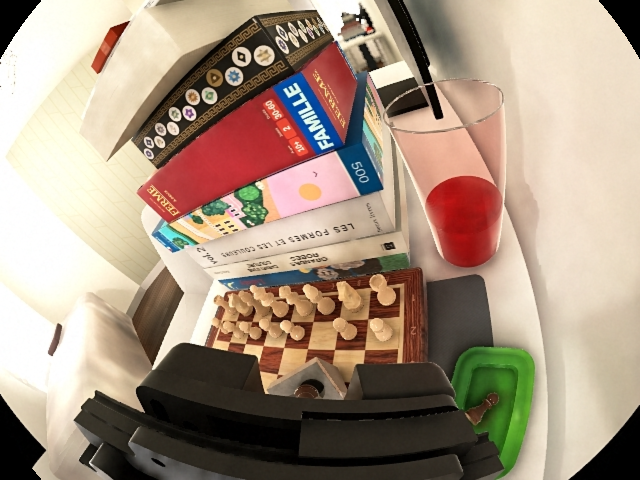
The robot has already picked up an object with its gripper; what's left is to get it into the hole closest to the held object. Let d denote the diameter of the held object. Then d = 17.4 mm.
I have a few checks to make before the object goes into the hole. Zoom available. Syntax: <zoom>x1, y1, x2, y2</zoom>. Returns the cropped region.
<zoom>270, 320, 370, 420</zoom>
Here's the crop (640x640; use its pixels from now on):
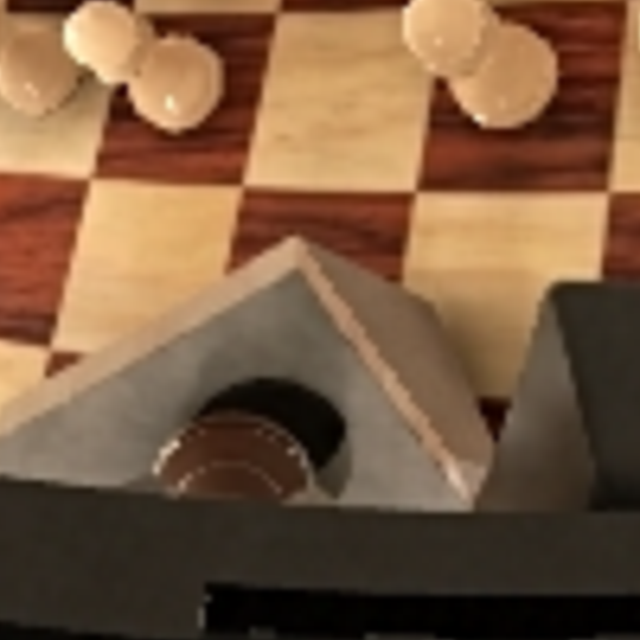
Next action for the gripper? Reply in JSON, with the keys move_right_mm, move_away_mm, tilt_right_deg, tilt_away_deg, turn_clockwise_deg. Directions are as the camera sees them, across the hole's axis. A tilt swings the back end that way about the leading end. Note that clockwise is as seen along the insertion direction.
{"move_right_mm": 3.8, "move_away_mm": -2.9, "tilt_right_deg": 0, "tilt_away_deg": 1, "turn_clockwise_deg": 0}
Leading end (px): (233, 482)
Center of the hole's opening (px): (269, 454)
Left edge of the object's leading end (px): (155, 476)
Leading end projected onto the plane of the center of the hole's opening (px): (234, 476)
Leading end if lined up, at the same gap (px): (269, 460)
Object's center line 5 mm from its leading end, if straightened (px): (232, 496)
